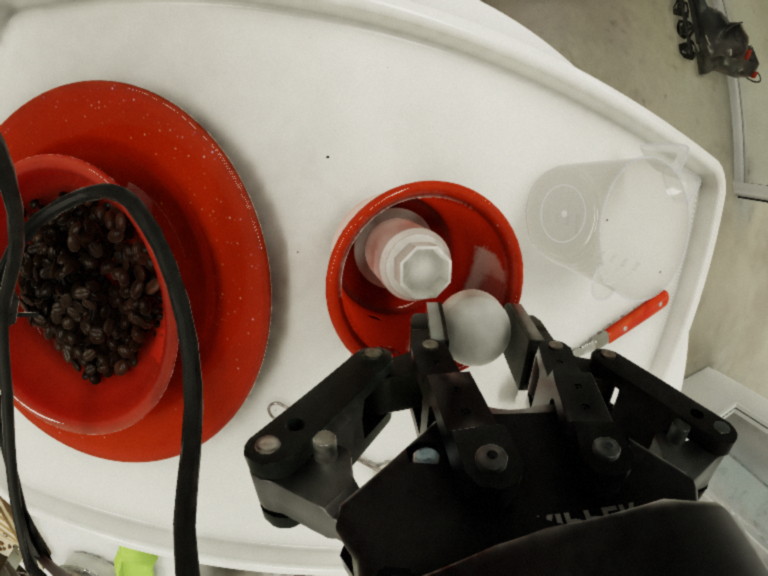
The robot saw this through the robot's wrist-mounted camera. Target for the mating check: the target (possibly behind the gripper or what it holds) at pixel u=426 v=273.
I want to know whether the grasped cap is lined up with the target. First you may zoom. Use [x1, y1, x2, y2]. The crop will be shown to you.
[350, 200, 530, 380]
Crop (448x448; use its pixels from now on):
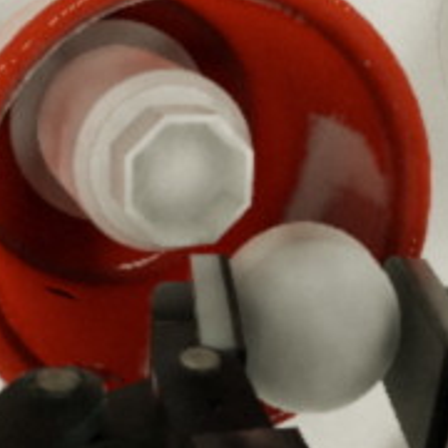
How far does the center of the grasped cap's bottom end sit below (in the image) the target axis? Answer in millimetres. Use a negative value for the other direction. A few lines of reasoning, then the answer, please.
Leading end at (301,311), target at (191,181)
Gap along the axis ≈ 17.5 mm
Pushed straight on, it lands at (266,280)
Its miss has a component of 103.6 px toward the bottom of the picture
Scale that way ≈ 5.1 px/mm
Offset = 103.6 / 5.1 = 20.3 mm
Answer: 20.3
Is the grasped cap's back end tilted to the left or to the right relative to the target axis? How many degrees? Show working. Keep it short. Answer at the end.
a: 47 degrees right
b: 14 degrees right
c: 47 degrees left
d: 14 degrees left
Leading end at (301,311)
10 mm back along its center line: (311,324)
If it were straight, that would be at (324,332)
The difference has a component of 12.8 px to the left
At about 5.39 px/mm, that's 12.8 / 5.39 = 2.4 mm
Its back end leans asin(2.4 / 10) = 14° that way, so its leading end points to the right
Answer: d
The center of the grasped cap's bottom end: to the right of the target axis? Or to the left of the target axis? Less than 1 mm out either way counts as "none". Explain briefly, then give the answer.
Leading end at (301,311), target at (191,181)
Gap along the axis ≈ 17.5 mm
Pushed straight on, it lands at (266,280)
Its miss has a component of 79.6 px to the right
Scale that way ≈ 5.0 px/mm
Offset = 79.6 / 5.0 = 15.9 mm
Answer: right
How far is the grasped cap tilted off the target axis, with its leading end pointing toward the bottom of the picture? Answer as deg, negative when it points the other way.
9
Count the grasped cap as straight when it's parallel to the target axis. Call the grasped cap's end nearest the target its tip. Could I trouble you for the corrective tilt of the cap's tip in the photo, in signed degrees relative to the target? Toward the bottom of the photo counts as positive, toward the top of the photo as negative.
-9°
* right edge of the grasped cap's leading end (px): (388,308)
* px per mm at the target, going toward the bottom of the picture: 5.3
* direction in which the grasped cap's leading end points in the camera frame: [0.05, -0.11, 0.99]
